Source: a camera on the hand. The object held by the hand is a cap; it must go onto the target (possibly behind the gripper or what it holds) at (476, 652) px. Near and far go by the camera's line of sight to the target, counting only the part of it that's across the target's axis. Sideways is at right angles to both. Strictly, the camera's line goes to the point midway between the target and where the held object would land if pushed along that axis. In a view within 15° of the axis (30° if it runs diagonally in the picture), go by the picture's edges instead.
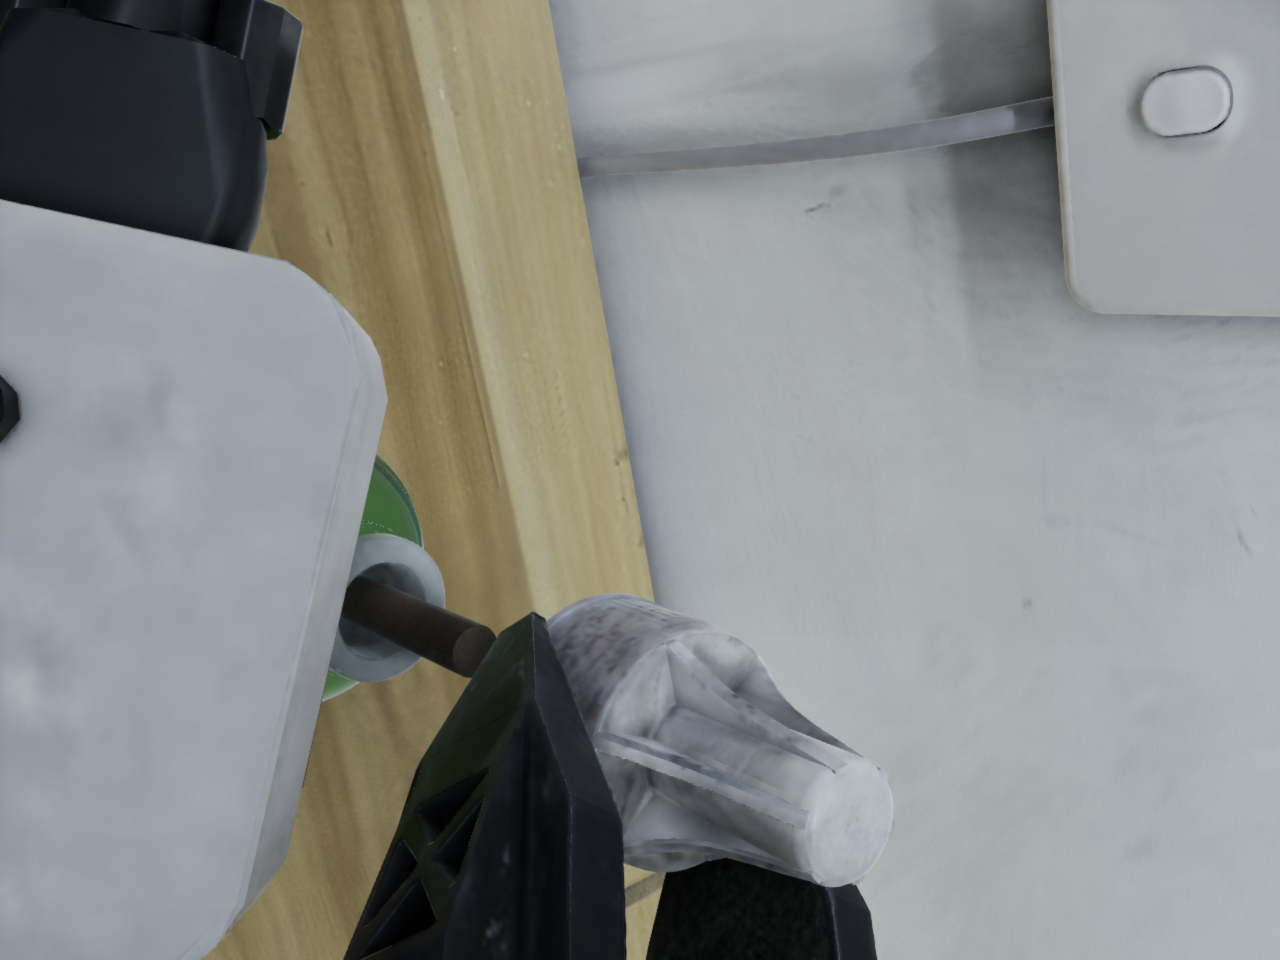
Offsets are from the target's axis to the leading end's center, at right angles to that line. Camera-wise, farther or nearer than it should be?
Farther
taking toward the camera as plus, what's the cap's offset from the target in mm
-4.4 mm
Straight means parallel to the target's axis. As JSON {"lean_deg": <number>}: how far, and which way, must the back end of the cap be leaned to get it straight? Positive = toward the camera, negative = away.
{"lean_deg": -7}
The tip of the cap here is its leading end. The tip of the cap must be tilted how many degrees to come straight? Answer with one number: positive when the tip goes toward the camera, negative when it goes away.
+7°
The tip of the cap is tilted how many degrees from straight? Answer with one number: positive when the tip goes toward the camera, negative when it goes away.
-7°
